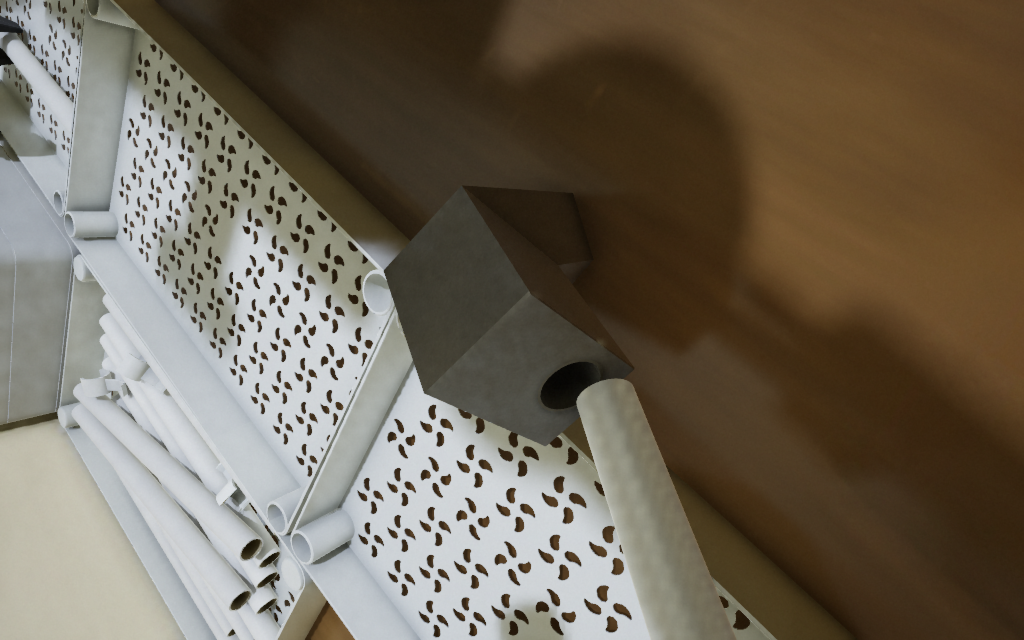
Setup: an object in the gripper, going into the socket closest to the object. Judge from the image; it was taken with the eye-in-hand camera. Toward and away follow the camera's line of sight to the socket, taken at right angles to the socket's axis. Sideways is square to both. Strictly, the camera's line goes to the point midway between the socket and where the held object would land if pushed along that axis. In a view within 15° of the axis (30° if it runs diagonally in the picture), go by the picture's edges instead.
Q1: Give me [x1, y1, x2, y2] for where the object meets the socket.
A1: [510, 310, 810, 610]
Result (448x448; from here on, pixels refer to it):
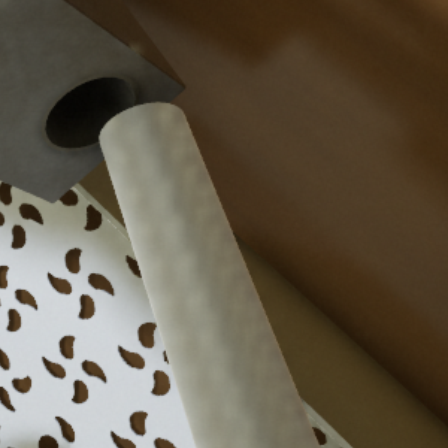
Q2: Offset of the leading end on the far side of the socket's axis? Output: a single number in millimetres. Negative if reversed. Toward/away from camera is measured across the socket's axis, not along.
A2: 6
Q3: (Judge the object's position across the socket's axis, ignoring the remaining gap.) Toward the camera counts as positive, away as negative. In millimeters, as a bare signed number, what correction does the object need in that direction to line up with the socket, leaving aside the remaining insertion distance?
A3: 6
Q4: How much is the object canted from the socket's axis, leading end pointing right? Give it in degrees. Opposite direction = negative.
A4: 12
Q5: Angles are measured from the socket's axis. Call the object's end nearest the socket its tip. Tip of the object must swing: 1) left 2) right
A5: 1
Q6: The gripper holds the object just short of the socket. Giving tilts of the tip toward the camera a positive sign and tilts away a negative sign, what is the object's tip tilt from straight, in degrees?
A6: +2°
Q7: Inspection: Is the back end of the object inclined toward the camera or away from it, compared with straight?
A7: The back end is inclined 2° away from the camera.
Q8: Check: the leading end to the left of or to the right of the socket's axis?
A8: Right
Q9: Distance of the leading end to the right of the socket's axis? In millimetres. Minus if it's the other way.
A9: 7
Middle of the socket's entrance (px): (90, 113)
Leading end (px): (142, 129)
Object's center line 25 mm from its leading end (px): (184, 247)
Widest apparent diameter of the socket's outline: 99 px
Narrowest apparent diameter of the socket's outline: 59 px
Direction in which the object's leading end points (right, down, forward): [-0.18, -0.73, 0.66]
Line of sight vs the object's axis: 59 degrees
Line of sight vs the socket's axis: 54 degrees
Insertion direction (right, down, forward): [-0.35, -0.61, 0.71]
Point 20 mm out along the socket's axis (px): (139, 193)
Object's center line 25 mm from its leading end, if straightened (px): (209, 232)
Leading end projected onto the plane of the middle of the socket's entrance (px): (130, 112)
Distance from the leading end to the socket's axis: 9 mm
